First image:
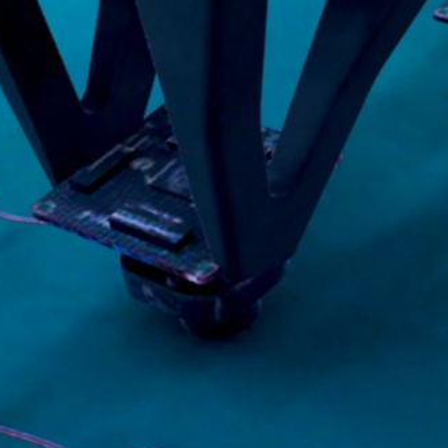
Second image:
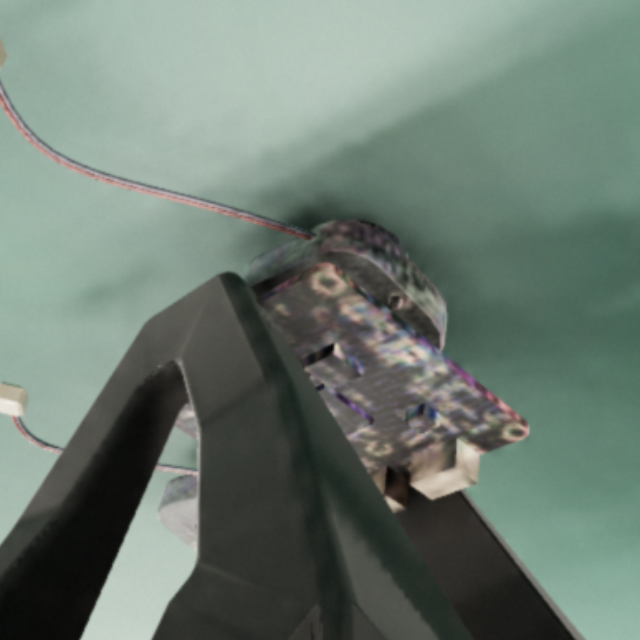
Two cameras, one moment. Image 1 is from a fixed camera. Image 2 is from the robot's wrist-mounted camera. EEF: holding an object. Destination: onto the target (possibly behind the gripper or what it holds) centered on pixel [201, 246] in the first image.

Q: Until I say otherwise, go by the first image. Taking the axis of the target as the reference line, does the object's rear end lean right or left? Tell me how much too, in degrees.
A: right, 2°

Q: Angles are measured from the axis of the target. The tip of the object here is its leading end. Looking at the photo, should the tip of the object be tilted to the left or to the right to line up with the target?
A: To the right.

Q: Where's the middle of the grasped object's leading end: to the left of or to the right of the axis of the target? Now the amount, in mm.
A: left, 0.2 mm

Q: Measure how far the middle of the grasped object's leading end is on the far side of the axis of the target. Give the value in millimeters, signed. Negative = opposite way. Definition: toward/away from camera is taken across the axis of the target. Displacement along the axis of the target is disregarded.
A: -0.3

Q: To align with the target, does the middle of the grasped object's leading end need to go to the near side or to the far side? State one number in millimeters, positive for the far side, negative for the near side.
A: 0.3

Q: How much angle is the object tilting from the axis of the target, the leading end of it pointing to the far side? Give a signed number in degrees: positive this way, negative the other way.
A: 2

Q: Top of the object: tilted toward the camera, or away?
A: Toward
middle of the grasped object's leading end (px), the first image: [188, 190]
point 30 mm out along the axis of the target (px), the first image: [168, 98]
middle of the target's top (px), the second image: [339, 326]
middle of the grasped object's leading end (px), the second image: [323, 398]
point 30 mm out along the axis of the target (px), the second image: [299, 518]
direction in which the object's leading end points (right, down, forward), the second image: [0.10, -0.76, 0.64]
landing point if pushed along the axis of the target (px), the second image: [338, 327]
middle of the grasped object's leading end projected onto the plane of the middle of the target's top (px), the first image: [201, 247]

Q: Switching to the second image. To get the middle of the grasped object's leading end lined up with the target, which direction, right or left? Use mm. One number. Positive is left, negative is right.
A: -0.1

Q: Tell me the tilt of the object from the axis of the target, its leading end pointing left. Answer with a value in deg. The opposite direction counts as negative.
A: 2

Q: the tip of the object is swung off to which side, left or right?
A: left

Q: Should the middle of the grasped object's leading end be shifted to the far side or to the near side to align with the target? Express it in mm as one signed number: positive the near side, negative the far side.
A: 0.4
